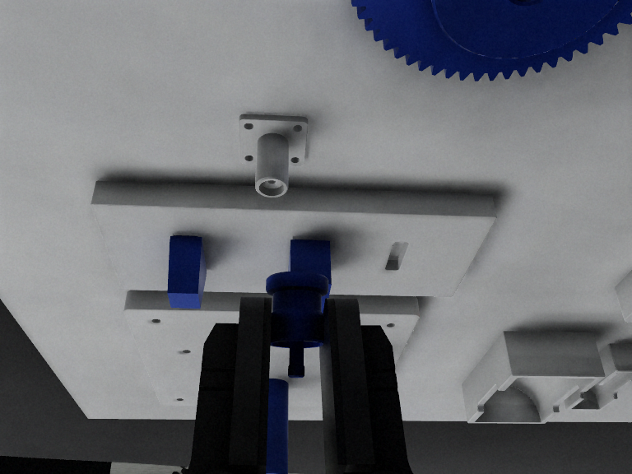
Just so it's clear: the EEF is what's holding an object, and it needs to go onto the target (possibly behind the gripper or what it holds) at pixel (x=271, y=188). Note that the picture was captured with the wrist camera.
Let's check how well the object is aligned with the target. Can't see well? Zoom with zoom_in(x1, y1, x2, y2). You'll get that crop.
zoom_in(120, 120, 440, 440)
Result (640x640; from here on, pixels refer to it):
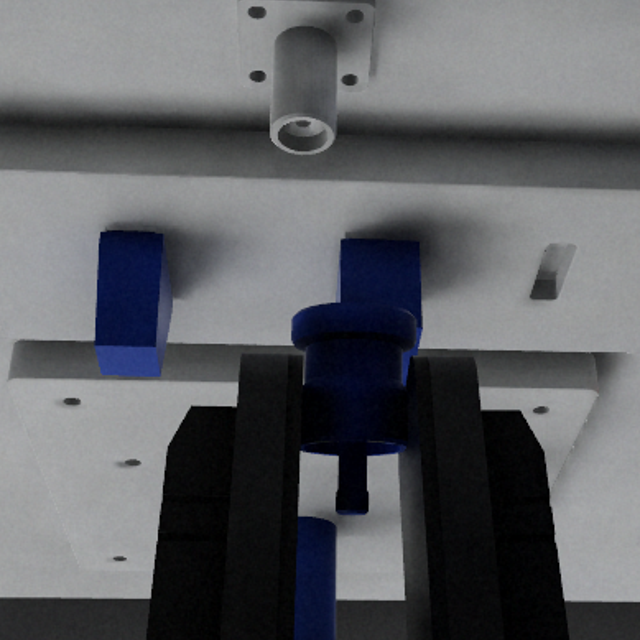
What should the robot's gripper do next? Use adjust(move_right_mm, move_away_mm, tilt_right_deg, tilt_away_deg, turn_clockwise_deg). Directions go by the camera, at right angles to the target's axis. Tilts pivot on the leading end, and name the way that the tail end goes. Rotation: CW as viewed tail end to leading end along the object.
adjust(-6.4, -3.1, 0, -15, 0)
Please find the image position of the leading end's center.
[354, 317]
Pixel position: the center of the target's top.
[303, 136]
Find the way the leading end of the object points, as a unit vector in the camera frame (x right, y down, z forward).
[0.00, -0.95, 0.31]
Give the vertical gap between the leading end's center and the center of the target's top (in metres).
0.0240 m
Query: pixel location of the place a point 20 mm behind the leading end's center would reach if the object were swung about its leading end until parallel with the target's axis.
[354, 479]
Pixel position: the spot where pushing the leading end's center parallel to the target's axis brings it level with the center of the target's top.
[354, 152]
